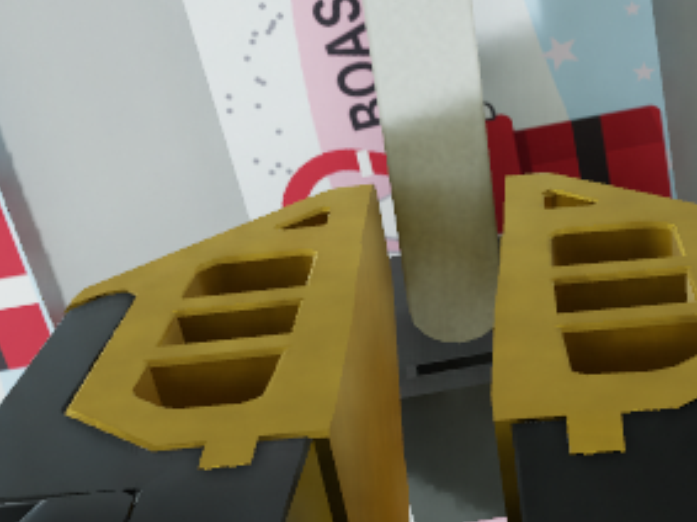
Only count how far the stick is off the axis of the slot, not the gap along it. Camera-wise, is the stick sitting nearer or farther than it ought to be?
nearer
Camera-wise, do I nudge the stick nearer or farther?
farther
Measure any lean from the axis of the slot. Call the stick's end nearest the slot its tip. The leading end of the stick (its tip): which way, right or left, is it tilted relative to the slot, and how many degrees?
Left, 4.3°
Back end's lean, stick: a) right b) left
a
